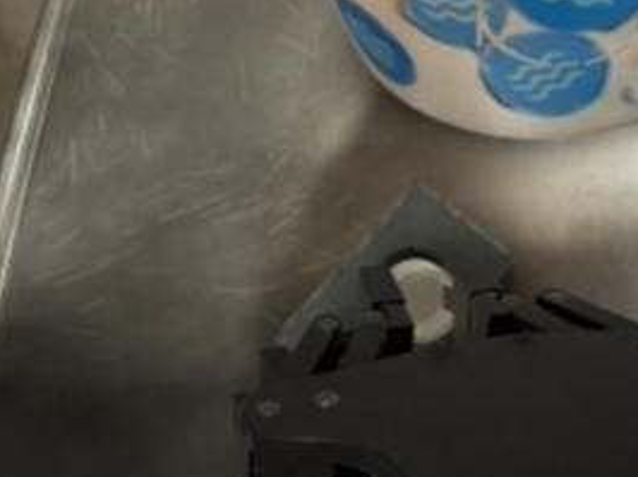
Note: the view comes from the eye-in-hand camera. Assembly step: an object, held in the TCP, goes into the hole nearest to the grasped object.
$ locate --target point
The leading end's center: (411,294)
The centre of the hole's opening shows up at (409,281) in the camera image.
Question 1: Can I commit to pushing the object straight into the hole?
Not yet. Swing the object's rear end 10 deg to the left and 3 deg toward the bottom of the picture, pivoting on its leading end. Then guide it straight in.
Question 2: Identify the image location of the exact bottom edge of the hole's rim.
(408,314)
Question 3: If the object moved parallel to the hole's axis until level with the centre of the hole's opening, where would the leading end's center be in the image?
(409,280)
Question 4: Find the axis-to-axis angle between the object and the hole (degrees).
11 deg
